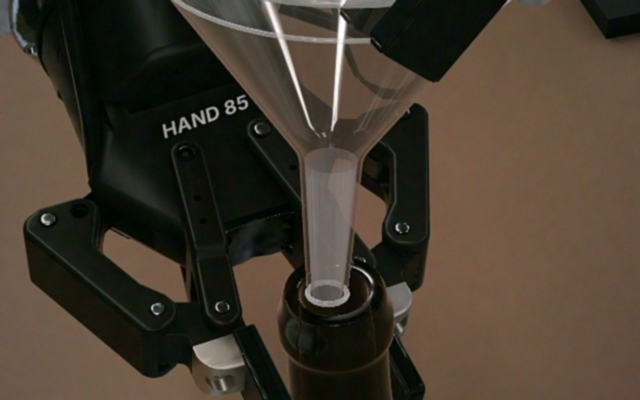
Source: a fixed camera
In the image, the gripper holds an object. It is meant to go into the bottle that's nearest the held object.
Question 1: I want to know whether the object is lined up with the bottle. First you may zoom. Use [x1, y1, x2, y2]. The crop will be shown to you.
[170, 140, 410, 380]
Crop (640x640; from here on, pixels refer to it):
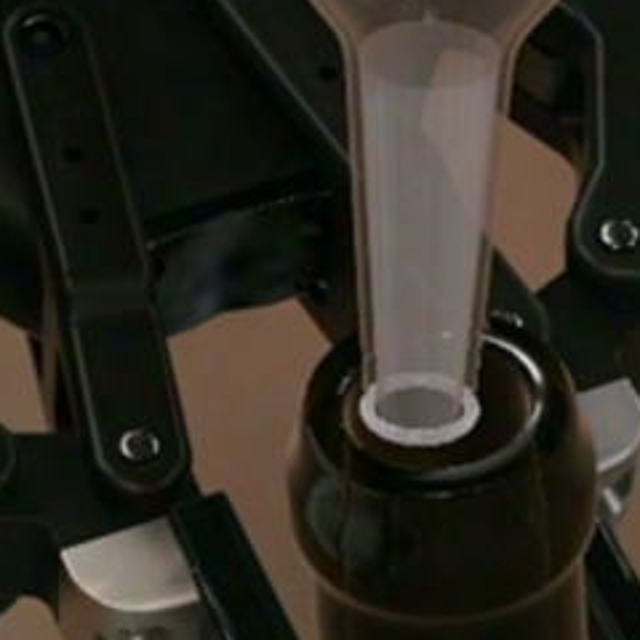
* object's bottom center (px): (419, 415)
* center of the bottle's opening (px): (436, 398)
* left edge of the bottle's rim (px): (340, 403)
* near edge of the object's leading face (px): (421, 448)
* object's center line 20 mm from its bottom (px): (423, 249)
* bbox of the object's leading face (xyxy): [359, 382, 479, 448]
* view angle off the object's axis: 57 degrees
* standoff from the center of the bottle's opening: 4.0 mm
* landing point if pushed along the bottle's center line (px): (420, 443)

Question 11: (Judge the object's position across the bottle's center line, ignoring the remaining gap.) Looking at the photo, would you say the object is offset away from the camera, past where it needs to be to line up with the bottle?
No

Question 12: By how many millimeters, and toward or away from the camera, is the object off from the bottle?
6.5 mm toward the camera.

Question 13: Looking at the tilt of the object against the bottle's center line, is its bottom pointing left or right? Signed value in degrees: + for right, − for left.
-4

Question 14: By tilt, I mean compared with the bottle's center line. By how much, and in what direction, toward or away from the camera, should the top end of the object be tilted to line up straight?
10° toward the camera
